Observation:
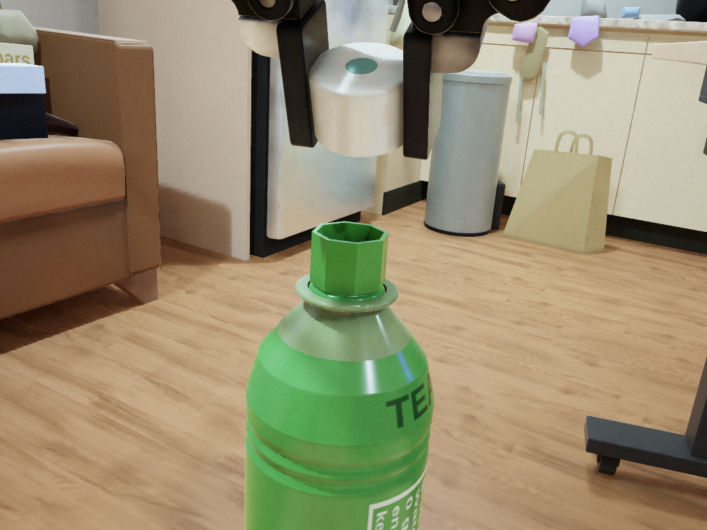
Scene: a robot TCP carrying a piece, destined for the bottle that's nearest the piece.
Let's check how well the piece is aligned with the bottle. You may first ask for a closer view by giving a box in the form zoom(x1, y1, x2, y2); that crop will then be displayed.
zoom(190, 10, 490, 310)
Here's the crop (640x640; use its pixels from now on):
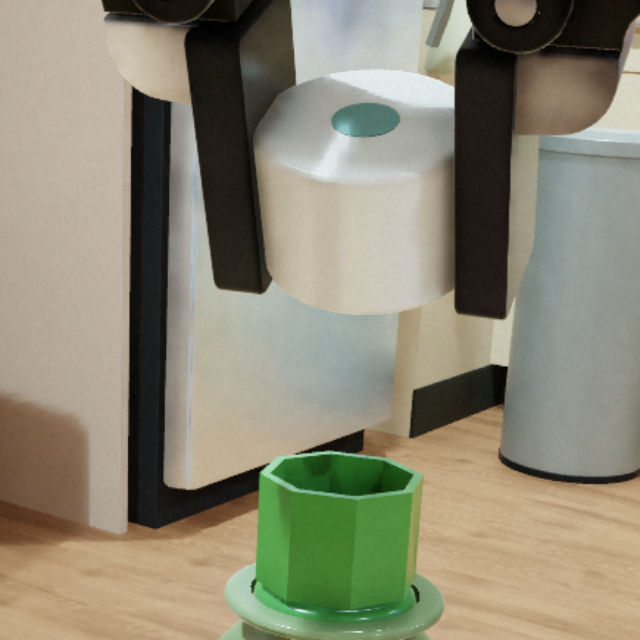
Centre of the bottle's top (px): (342, 473)
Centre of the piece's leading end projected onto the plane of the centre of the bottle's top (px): (356, 475)

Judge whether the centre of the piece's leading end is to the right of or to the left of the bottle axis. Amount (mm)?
2 mm right

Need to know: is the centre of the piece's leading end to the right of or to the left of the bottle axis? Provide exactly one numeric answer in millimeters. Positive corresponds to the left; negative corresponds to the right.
-2
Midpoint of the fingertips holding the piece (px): (376, 269)
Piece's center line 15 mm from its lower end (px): (367, 158)

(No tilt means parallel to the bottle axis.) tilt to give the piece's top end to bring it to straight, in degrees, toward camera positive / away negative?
-26°

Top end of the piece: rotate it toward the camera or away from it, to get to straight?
Away
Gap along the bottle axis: 32 mm
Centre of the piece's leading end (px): (371, 255)
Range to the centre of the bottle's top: 20.4 cm

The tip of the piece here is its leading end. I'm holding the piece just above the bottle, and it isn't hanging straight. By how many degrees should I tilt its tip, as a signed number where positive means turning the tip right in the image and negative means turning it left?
-6°

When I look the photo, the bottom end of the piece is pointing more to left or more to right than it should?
right
